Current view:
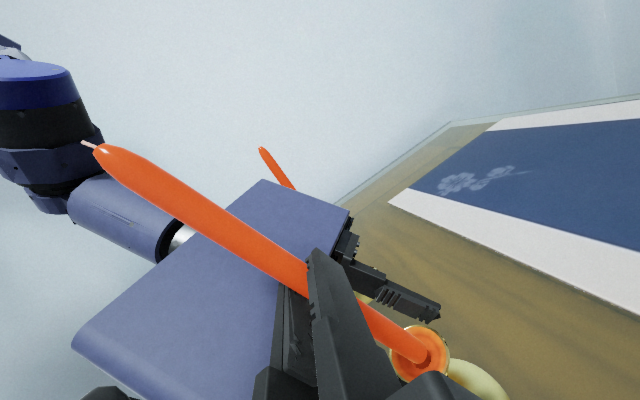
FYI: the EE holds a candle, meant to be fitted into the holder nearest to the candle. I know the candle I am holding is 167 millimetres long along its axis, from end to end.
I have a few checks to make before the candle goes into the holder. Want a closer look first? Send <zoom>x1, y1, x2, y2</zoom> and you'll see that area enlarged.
<zoom>340, 270, 470, 400</zoom>
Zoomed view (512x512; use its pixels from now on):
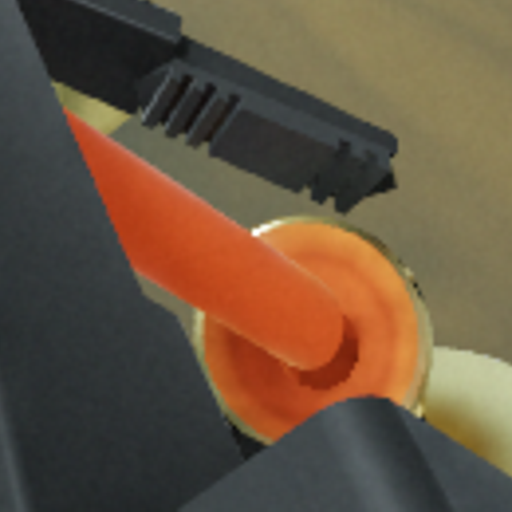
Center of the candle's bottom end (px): [307, 322]
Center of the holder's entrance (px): [302, 324]
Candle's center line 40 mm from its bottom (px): [125, 206]
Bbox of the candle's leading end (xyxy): [269, 276, 347, 372]
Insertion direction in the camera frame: [0.54, 0.79, 0.30]
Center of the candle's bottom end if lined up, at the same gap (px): [272, 281]
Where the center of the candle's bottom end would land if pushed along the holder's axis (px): [337, 366]
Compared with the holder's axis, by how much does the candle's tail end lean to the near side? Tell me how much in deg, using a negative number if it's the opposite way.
4
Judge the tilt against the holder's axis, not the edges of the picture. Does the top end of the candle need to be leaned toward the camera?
No
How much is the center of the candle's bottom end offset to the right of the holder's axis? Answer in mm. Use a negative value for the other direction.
0.7
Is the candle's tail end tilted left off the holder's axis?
Yes
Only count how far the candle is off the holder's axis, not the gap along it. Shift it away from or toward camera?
Away
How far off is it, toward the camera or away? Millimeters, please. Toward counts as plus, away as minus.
+7.4 mm
